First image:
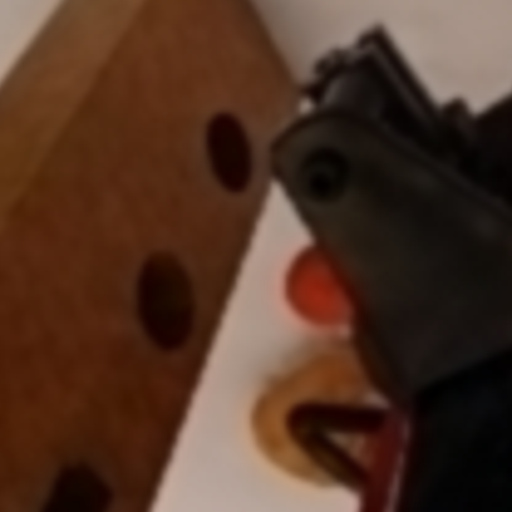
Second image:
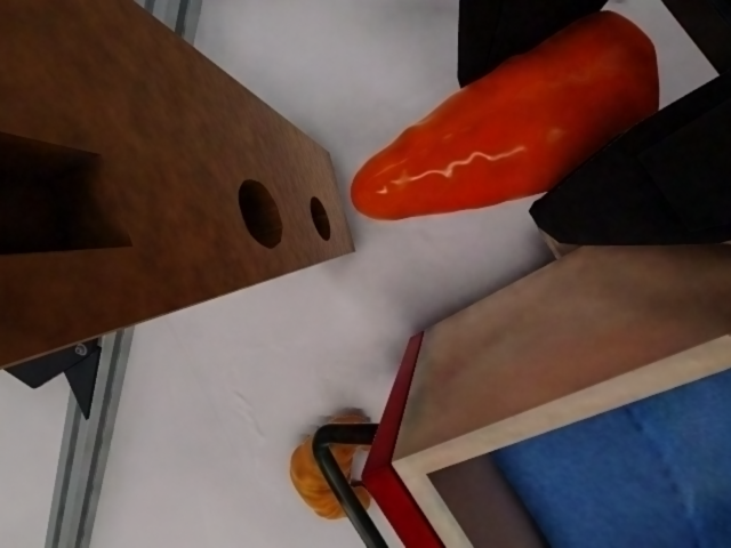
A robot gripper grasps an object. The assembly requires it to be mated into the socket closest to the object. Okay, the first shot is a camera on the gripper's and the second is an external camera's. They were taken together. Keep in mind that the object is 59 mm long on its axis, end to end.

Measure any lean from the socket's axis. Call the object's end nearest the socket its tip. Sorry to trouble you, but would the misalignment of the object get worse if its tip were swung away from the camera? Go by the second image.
No
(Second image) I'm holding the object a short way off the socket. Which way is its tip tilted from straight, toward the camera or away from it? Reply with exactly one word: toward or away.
toward
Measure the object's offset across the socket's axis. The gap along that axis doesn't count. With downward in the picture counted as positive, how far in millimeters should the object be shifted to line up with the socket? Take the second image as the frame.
-4 mm
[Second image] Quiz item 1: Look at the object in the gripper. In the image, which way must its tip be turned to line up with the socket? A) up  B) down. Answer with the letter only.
A
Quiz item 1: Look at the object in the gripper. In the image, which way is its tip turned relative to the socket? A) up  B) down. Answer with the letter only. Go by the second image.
B
